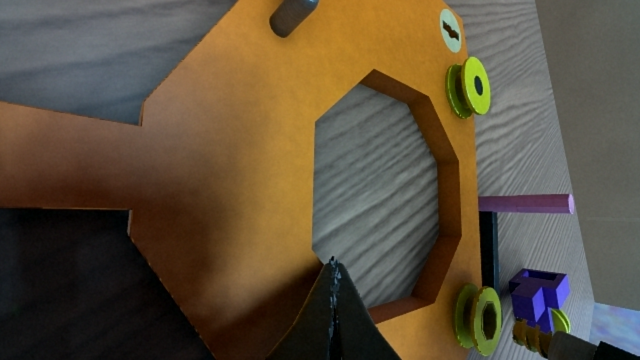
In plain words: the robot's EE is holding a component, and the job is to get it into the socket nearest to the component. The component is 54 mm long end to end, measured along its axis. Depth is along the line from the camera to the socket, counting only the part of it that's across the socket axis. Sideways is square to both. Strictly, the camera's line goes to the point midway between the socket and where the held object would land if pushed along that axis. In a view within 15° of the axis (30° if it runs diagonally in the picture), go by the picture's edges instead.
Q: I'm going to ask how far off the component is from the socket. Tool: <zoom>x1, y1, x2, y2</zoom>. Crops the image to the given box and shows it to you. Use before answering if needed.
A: <zoom>450, 210, 600, 360</zoom>
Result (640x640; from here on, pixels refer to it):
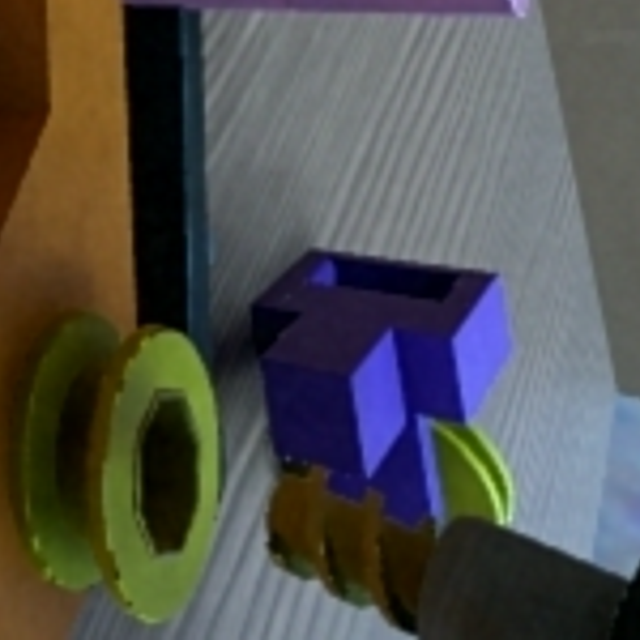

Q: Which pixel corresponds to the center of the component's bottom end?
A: [280, 507]

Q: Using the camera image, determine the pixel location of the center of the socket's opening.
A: [170, 472]

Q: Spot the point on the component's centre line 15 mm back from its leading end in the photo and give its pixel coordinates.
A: [450, 588]

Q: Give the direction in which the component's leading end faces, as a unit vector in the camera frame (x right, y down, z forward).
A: [-0.54, -0.08, 0.84]

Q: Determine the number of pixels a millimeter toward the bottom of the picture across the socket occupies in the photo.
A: 8.6

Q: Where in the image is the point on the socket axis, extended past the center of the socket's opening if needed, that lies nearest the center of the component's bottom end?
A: [293, 510]

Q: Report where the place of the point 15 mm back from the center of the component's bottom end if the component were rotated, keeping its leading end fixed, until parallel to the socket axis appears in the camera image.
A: [454, 561]

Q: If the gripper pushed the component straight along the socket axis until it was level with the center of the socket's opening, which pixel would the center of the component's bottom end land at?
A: [156, 469]

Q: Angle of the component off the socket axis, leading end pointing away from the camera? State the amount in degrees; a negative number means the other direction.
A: 1

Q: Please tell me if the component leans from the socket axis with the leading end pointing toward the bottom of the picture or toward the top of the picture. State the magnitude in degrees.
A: 10° up

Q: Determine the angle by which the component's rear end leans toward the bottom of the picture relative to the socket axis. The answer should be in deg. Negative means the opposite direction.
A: 10

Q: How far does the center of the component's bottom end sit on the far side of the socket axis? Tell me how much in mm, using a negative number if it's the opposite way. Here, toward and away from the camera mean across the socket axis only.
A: -4.2
